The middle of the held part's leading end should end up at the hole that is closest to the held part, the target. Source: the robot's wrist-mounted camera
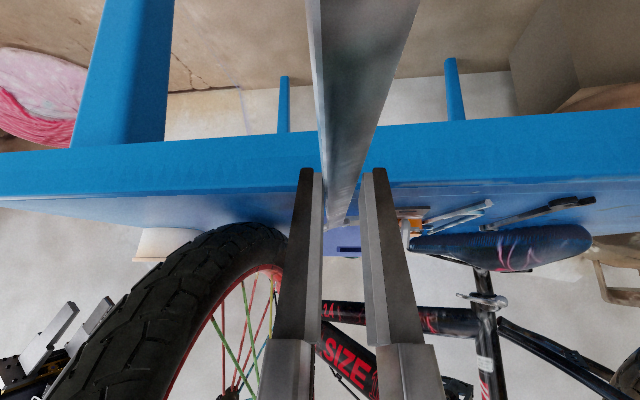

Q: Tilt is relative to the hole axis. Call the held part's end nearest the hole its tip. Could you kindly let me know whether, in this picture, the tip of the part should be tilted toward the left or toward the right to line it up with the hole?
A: The tip should be tilted toward the right.
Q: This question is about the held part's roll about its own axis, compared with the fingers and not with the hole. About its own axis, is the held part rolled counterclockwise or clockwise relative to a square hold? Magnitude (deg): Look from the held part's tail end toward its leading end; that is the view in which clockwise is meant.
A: counterclockwise, 16°
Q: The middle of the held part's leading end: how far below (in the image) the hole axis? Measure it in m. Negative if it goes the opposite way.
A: -0.018
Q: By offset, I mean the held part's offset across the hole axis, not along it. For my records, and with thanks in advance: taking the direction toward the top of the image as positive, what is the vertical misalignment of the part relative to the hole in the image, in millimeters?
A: +18 mm
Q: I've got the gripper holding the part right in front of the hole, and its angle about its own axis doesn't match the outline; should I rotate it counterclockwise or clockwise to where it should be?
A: Rotate it 16° clockwise.
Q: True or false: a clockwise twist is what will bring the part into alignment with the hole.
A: True
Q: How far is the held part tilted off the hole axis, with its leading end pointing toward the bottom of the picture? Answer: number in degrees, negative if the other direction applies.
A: -1
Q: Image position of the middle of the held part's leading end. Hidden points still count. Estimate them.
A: (334, 227)
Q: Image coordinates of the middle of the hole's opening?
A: (350, 249)
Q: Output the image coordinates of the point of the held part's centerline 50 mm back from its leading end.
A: (335, 219)
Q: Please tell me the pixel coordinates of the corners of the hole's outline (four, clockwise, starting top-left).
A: (336, 246), (364, 246), (364, 252), (336, 252)
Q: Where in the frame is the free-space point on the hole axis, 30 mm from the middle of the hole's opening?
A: (348, 247)
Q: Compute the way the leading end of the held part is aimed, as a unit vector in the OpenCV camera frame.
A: [0.04, 0.22, 0.98]
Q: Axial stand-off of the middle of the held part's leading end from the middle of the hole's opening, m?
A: Can't tell exactly from nearly end-on: probably 0.030 to 0.058 m. A side view would settle it.
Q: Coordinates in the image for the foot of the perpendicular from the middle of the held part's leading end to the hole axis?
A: (347, 247)
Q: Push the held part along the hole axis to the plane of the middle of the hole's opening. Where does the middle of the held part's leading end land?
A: (339, 232)
